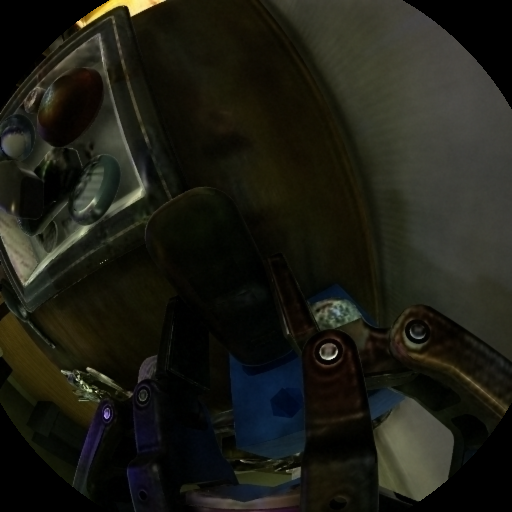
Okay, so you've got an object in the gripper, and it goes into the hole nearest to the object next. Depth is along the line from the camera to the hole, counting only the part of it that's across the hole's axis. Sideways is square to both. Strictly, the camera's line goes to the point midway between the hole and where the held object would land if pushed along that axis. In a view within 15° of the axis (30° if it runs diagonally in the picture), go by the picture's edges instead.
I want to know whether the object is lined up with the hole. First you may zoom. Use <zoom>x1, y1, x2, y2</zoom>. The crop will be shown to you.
<zoom>110, 150, 420, 460</zoom>
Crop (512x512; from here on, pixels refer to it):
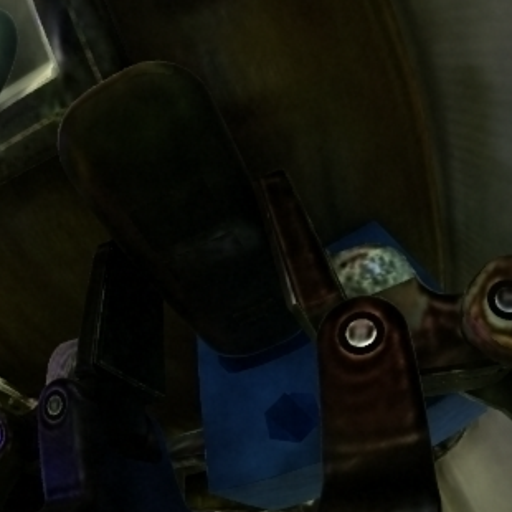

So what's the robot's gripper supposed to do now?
Tilt the object's tail end 6° farther from the camera, pivoting on its leading end. Then guide it straight in.

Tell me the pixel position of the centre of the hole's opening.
(270, 339)

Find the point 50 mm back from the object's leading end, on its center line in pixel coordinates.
(199, 238)

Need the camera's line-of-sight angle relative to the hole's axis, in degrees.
42°

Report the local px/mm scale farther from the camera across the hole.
2.1

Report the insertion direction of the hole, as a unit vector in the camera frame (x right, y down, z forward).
[0.45, 0.81, 0.37]

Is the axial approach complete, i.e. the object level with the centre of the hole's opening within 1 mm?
yes

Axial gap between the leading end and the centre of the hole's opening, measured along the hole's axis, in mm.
0.9 mm

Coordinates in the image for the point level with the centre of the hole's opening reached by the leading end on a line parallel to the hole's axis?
(270, 339)

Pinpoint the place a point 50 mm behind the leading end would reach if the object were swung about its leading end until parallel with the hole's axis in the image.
(191, 231)
